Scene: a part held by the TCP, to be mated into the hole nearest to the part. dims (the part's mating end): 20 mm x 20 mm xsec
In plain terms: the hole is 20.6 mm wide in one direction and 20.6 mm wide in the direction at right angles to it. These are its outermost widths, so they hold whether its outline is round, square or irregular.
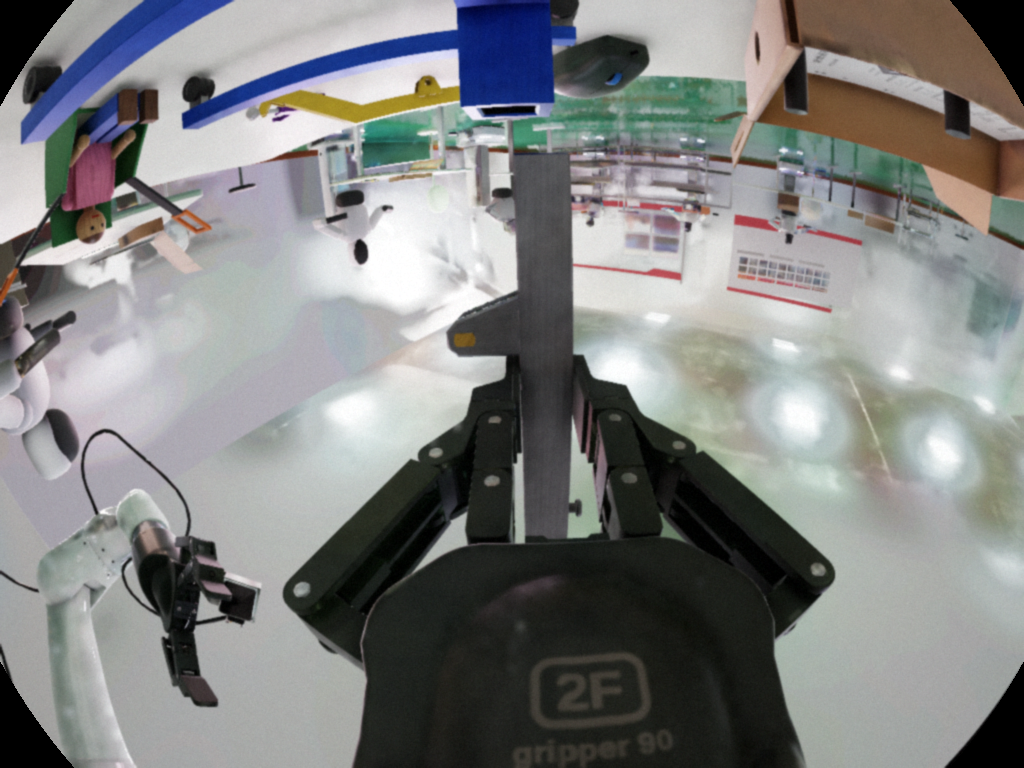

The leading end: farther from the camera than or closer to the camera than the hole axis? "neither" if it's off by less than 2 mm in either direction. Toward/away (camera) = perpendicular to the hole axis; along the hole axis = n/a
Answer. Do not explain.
closer
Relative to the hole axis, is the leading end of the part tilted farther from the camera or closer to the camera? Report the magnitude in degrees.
farther, 9°
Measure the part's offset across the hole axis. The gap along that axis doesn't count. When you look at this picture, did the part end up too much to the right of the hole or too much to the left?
right
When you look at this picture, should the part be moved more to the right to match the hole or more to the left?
left
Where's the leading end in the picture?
(540, 158)
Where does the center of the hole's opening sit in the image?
(509, 111)
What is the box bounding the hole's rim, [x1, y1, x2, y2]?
[477, 105, 538, 117]
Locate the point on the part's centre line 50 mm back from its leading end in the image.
(544, 287)
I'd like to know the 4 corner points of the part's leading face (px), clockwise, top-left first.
(512, 153), (570, 152), (564, 163), (513, 163)
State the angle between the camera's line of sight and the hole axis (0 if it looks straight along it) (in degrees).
80°
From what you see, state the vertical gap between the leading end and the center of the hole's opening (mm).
19 mm
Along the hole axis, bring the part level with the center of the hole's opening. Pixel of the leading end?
(538, 109)
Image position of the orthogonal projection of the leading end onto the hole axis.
(511, 159)
